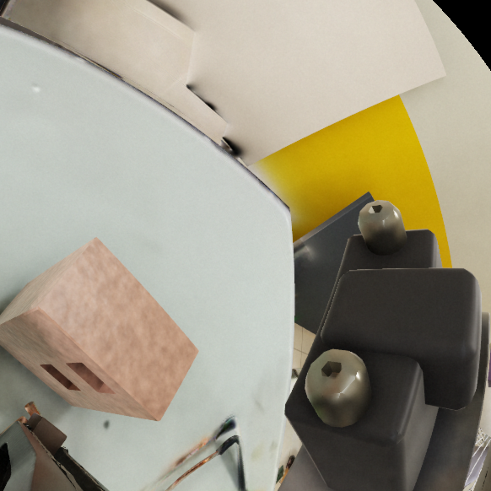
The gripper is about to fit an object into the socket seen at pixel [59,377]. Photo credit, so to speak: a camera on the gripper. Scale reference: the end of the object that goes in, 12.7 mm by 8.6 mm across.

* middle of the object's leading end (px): [51, 423]
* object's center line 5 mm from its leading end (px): [42, 435]
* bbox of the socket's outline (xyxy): [39, 364, 81, 390]
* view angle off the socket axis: 76°
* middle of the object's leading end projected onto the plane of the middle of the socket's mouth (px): [77, 386]
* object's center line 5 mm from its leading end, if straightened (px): [42, 435]

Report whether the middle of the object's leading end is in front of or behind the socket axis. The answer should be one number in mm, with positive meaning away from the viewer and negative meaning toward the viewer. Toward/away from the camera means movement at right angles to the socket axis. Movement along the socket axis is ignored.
-4.2

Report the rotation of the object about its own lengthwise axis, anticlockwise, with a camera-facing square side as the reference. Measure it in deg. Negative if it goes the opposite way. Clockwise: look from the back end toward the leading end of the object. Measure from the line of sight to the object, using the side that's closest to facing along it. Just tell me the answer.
-26

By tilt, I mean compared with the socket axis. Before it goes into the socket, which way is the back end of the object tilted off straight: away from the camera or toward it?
The back end is tilted 4° away from the camera.

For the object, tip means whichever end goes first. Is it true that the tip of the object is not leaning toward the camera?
No

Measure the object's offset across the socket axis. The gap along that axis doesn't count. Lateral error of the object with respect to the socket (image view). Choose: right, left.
Right

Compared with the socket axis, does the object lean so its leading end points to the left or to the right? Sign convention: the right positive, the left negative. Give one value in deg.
2

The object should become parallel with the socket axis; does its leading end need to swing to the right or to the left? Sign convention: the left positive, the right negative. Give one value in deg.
2
